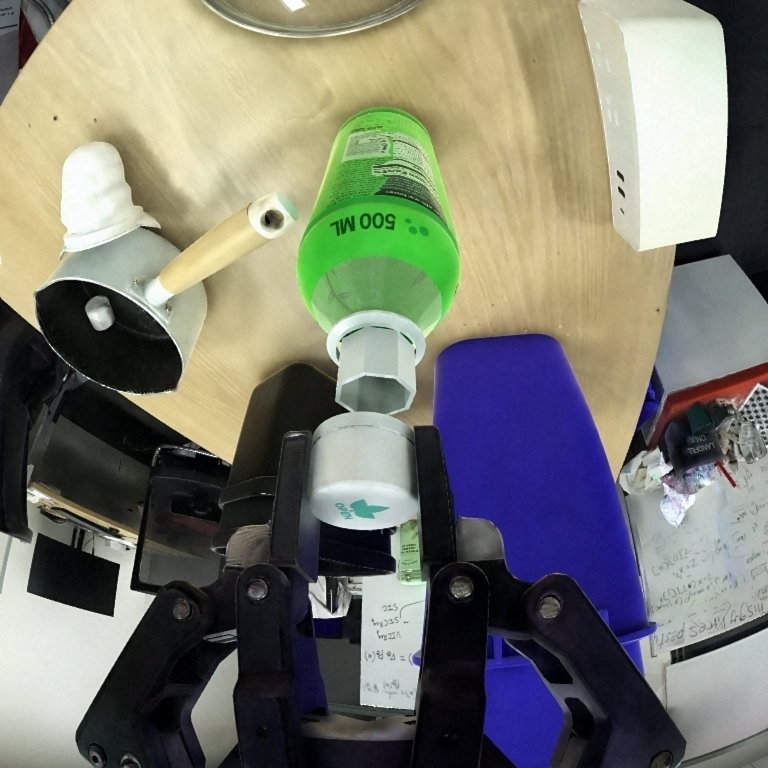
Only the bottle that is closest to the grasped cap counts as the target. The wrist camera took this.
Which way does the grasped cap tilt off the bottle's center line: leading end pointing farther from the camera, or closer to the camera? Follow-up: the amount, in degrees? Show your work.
If it were straight, the grasped cap would be seen about 64° from end-on
It's seen about 56° from end-on
Its tail end leans 64 - 56 = 8° closer to the camera, so its leading end points farther from the camera
Answer: 8° farther

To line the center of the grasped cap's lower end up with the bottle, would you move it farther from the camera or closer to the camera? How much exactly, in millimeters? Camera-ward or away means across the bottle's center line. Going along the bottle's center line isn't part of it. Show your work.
Leading end at (364, 443), bottle at (374, 396)
Gap along the axis ≈ 13.9 mm
Pushed straight on, it lands at (366, 402)
Its miss has a component of 6.1 px farther from the camera
Scale that way ≈ 1.8 px/mm
Offset = 6.1 / 1.8 = 3.4 mm
Answer: 3.4 mm closer

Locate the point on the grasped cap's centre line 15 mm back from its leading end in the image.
(363, 490)

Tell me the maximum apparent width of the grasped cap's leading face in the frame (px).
104

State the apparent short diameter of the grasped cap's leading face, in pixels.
58

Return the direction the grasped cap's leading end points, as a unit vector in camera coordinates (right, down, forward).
[-0.01, -0.73, 0.68]

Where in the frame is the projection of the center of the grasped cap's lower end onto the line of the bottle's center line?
(373, 438)

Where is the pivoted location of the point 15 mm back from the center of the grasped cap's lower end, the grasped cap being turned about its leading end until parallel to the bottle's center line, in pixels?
(362, 493)

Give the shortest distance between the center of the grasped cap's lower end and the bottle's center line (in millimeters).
4.1
